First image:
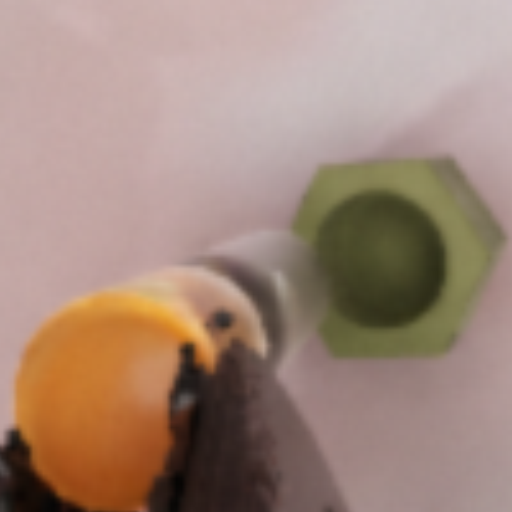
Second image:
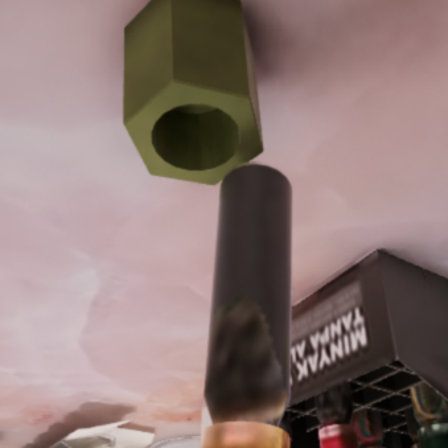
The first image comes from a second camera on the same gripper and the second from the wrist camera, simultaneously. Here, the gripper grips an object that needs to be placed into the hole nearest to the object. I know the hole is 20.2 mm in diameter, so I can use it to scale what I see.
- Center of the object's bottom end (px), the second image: (256, 186)
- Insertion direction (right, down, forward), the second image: [-0.08, -0.92, 0.39]
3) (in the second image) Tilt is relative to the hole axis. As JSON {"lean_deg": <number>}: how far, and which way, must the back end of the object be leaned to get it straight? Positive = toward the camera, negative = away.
{"lean_deg": -2}
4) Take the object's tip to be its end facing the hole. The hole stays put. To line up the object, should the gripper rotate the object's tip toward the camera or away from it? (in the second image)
Rotate the tip 2° toward the camera.
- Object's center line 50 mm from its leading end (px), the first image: (205, 336)
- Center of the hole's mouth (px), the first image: (378, 259)
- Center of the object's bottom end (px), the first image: (274, 287)
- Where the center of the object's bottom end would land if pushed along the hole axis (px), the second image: (252, 143)
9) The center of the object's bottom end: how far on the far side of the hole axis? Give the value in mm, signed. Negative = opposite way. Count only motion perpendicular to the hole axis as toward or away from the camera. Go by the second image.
2.1
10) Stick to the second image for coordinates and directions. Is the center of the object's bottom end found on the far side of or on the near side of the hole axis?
Far side
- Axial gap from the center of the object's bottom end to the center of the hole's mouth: 12.8 mm
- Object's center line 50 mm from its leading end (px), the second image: (246, 391)
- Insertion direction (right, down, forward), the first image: [0.31, 0.14, 0.94]
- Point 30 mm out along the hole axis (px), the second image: (201, 249)
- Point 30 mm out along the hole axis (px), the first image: (335, 281)
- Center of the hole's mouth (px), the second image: (196, 139)
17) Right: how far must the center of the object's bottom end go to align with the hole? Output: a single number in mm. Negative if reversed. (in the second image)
-12.9
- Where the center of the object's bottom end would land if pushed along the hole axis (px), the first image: (296, 277)
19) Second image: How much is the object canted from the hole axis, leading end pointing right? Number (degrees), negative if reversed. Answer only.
7
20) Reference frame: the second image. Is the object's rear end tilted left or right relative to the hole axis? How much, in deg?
Left, 7°
